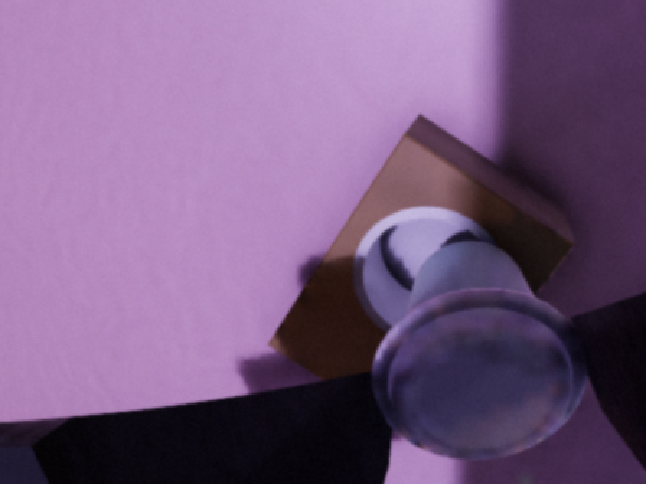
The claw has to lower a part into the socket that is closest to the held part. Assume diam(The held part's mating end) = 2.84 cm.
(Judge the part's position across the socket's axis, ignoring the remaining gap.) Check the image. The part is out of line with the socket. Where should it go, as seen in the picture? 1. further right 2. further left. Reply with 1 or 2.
2
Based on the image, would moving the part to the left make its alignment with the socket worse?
No
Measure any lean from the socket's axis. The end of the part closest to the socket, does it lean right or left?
It leans left.
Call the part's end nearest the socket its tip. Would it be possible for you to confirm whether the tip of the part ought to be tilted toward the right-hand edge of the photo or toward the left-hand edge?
It ought to be tilted toward the right-hand edge.
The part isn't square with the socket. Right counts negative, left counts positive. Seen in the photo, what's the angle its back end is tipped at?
-7°
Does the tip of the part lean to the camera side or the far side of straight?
It leans to the camera side, by 2°.
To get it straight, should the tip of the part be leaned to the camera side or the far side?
Lean it 2° to the far side.
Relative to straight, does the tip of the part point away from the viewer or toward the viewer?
toward
